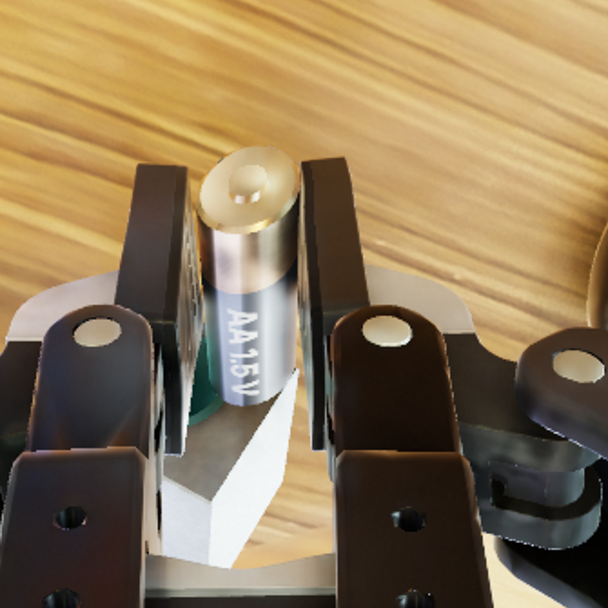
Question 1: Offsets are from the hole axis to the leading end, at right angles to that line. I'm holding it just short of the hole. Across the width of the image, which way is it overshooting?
To the right.
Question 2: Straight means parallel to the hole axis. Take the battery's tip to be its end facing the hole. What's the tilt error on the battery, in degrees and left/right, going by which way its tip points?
4° right
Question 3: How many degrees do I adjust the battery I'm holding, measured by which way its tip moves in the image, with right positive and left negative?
-4°
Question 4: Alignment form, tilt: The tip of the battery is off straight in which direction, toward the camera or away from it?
The tip is off straight by 4° away from the camera.
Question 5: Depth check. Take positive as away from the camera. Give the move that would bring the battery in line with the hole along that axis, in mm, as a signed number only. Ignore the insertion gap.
-1.3
